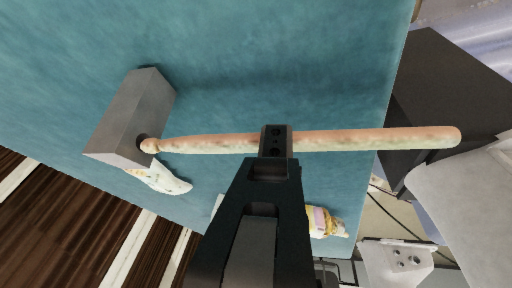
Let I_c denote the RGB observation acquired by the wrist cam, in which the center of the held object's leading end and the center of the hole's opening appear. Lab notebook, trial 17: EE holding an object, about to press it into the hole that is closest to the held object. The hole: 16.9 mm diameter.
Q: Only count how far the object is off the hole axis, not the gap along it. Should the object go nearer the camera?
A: No

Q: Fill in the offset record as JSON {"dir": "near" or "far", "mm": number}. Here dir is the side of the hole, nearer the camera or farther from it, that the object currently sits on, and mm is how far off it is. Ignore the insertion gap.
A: {"dir": "near", "mm": 4.9}

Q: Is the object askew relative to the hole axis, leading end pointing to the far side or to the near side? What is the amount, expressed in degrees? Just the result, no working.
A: Near side, 5°

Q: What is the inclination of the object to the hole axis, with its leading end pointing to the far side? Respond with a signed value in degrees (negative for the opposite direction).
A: -5

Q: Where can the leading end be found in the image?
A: (141, 146)

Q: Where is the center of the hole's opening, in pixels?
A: (144, 142)

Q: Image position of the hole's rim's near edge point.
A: (135, 142)

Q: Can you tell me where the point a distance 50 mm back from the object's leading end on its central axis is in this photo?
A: (195, 144)

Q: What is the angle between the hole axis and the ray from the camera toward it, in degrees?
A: 45°

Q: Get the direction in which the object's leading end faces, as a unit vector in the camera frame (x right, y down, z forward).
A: [-0.99, 0.03, 0.14]

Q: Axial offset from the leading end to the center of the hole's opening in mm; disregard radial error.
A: 2.1 mm

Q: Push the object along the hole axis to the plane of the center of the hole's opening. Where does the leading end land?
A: (139, 146)

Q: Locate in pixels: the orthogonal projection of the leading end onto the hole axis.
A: (145, 142)

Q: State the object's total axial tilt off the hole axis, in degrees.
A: 5°
